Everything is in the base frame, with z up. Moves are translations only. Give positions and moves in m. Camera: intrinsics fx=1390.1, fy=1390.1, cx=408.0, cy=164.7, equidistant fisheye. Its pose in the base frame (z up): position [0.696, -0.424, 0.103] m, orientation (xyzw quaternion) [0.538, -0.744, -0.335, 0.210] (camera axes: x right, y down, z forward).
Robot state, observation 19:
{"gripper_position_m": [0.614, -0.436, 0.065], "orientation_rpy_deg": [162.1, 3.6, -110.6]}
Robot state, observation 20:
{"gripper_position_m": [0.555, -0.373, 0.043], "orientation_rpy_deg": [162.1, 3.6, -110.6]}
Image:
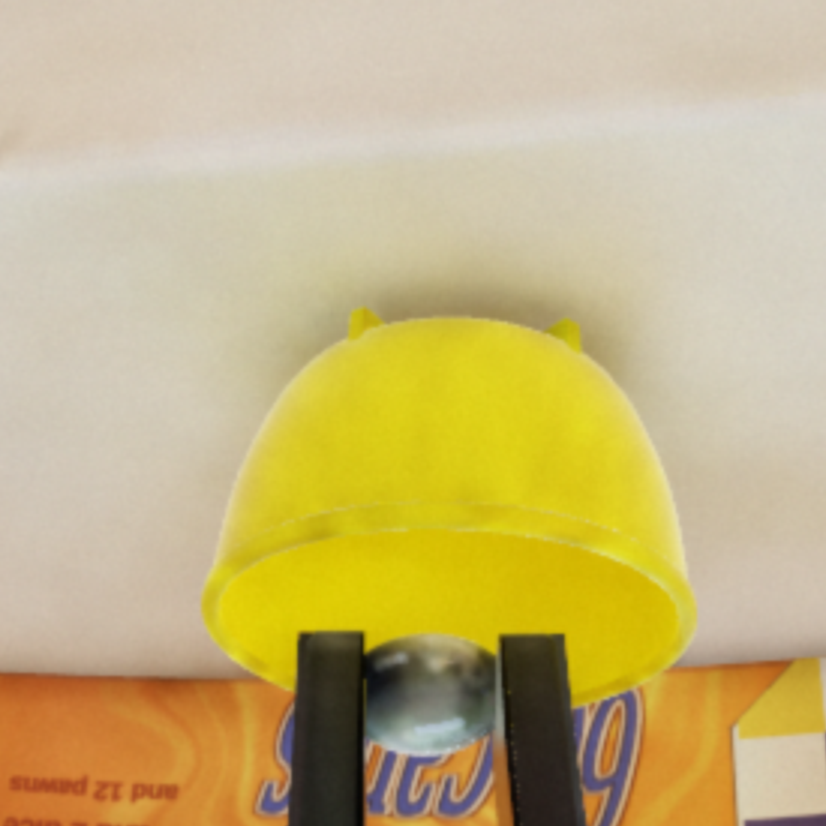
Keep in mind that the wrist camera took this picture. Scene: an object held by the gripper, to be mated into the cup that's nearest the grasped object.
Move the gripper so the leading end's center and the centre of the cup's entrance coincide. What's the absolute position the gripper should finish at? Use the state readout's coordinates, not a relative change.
[0.554, -0.375, 0.038]

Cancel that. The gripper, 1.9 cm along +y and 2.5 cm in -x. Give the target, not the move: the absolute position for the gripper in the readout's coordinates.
[0.530, -0.354, 0.043]

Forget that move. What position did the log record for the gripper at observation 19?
[0.614, -0.436, 0.065]
